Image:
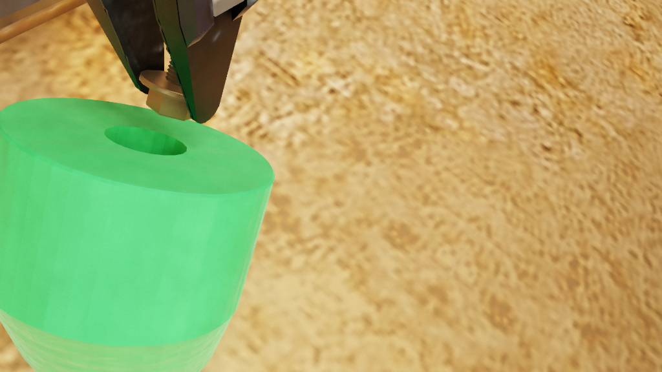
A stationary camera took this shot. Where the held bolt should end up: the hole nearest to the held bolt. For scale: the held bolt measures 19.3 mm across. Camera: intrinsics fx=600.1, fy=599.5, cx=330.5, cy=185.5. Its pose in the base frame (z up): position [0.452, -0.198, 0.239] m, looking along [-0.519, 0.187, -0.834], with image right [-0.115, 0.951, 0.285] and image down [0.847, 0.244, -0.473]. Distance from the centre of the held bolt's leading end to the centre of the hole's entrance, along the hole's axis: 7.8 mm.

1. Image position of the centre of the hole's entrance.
(146, 140)
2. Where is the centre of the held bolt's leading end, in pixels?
(171, 111)
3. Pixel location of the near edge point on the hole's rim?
(143, 152)
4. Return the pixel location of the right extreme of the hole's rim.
(187, 149)
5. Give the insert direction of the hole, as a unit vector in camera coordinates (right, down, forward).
[-0.29, 0.91, 0.28]
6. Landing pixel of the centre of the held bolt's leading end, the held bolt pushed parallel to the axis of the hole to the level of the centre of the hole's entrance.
(164, 139)
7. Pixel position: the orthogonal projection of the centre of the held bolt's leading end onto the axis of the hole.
(152, 111)
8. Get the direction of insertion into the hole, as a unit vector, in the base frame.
[0.66, 0.00, -0.75]
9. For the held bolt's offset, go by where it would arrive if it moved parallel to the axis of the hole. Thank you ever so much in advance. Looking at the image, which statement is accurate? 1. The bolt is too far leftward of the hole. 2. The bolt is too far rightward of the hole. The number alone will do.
2
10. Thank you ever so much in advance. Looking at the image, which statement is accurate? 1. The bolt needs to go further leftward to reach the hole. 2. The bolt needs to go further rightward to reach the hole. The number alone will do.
1
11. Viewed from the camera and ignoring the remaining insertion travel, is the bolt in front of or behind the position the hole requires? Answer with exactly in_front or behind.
behind
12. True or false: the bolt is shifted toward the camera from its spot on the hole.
False
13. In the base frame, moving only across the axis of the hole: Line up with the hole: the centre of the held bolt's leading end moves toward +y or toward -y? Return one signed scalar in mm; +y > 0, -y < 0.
-4
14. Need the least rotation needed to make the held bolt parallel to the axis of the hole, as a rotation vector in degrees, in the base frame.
[2, -3, 1]
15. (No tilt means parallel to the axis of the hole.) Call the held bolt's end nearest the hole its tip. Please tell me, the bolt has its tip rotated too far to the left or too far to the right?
Too far to the left.
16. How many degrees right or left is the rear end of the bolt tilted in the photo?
2° right.
